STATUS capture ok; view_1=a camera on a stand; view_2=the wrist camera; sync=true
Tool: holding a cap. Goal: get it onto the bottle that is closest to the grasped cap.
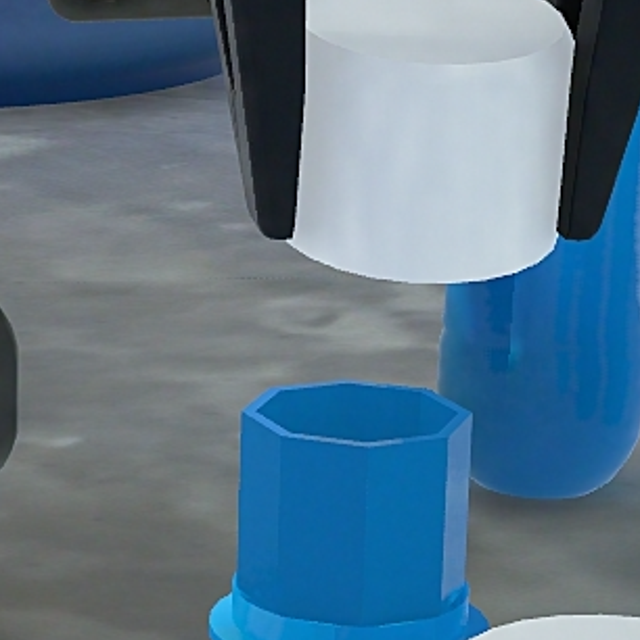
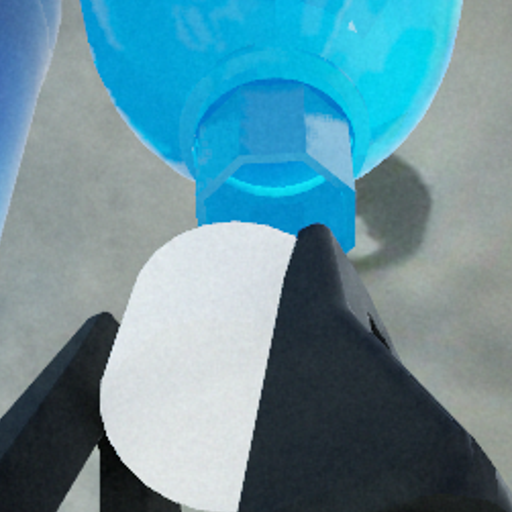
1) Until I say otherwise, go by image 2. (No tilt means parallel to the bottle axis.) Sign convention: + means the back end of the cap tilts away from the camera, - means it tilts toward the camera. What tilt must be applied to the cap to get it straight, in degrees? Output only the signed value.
+9

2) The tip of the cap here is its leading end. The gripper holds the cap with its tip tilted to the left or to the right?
The tip is tilted to the right.

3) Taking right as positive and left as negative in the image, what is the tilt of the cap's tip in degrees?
5°

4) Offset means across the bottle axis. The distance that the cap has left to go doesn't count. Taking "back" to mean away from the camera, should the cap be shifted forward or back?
forward

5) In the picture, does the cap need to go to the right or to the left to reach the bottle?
It needs to go to the right.
